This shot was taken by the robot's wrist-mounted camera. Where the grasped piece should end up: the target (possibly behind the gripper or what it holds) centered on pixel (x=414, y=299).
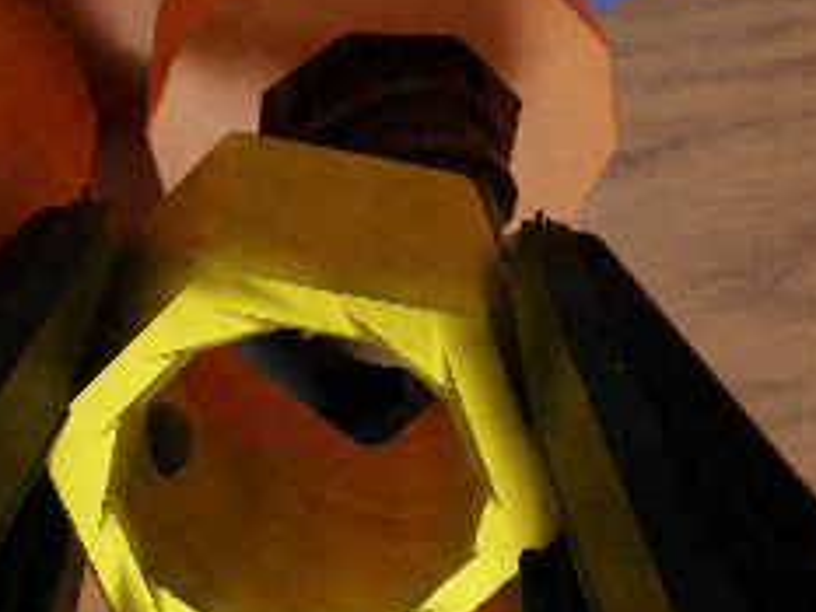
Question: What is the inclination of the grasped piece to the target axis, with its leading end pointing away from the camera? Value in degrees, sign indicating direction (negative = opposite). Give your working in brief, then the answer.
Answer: If it were straight, the grasped piece would be seen about 48° from end-on
It's seen about 36° from end-on
Its rear end leans 48 - 36 = 12° closer to the camera, so its leading end points farther from the camera
=> 12

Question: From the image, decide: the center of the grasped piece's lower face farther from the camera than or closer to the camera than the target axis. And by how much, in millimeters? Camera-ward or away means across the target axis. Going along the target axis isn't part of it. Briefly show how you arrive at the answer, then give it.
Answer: Leading end at (311, 325), target at (414, 299)
Gap along the axis ≈ 4.7 mm
Pushed straight on, it lands at (308, 277)
Its miss has a component of 35.1 px closer to the camera
Scale that way ≈ 9.28 px/mm
Offset = 35.1 / 9.28 = 3.8 mm
=> 3.8 mm closer

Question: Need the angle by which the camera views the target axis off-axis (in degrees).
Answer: 48

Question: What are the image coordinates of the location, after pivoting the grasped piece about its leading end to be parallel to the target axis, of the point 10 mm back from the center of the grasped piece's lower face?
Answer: (319, 444)
